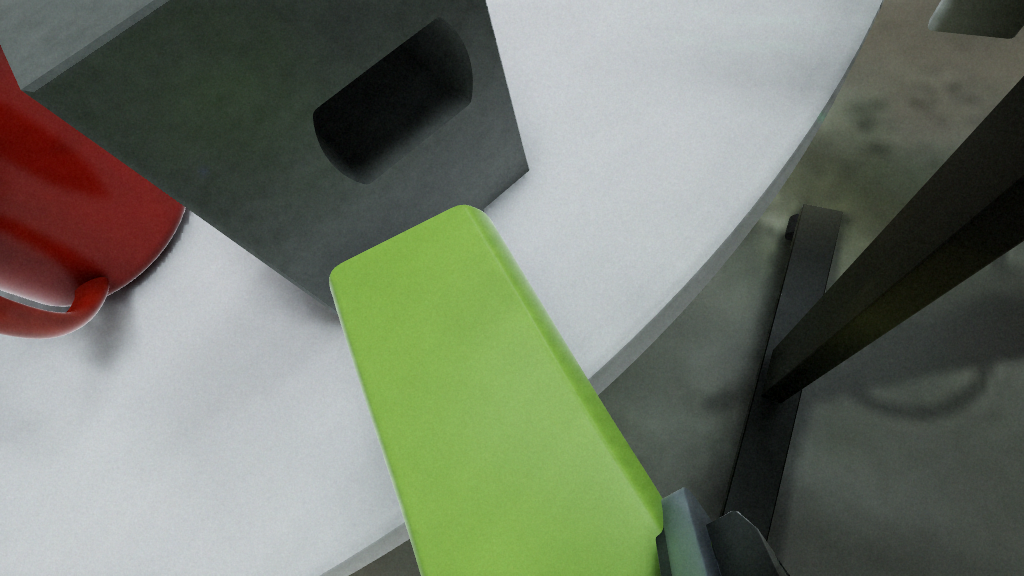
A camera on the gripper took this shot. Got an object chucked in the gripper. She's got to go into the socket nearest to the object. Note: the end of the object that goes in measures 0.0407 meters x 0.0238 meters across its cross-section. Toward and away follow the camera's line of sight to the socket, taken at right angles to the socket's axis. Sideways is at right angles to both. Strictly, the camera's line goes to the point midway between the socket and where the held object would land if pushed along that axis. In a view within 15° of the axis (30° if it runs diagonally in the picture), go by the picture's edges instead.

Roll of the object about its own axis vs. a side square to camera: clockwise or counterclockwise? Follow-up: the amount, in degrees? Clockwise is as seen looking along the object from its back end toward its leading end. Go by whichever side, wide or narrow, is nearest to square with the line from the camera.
Counterclockwise, 7°
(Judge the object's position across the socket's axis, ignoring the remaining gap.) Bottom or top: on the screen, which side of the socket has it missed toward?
bottom
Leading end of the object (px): [415, 257]
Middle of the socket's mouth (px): [401, 106]
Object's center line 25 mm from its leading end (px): [459, 355]
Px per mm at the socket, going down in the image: 4.2
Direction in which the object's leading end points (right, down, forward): [-0.43, -0.82, 0.37]
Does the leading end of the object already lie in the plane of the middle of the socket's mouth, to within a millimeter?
No
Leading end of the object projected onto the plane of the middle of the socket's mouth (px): [348, 185]
